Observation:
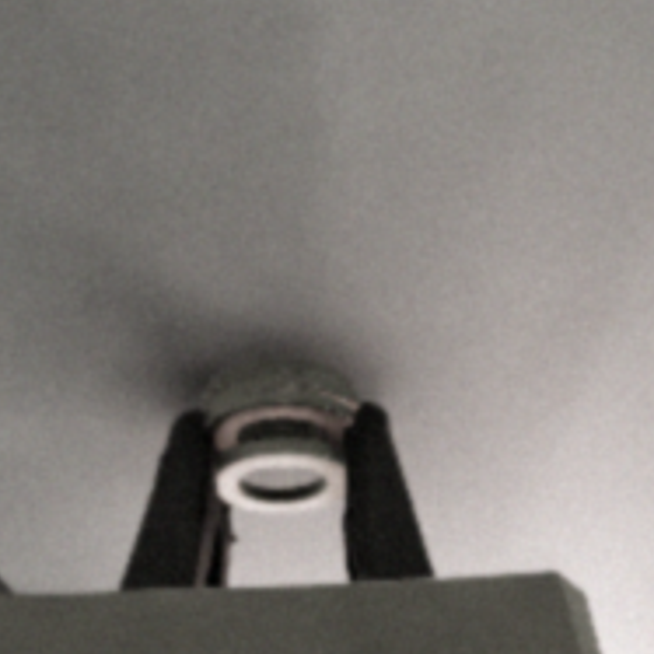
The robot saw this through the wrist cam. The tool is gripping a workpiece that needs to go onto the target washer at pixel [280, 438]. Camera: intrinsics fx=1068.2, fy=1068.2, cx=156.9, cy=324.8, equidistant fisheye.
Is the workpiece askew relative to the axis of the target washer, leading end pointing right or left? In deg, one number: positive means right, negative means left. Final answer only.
0
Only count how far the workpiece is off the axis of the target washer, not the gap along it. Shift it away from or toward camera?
Toward
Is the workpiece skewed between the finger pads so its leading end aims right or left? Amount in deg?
Hard to tell from this view: somewhere between 14° left and 39° right. I'd look again from closer, or from another side.
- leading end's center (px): (281, 471)
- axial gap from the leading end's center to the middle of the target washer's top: 2.5 mm
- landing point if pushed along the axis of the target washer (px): (280, 453)
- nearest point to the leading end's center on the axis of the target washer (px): (280, 457)
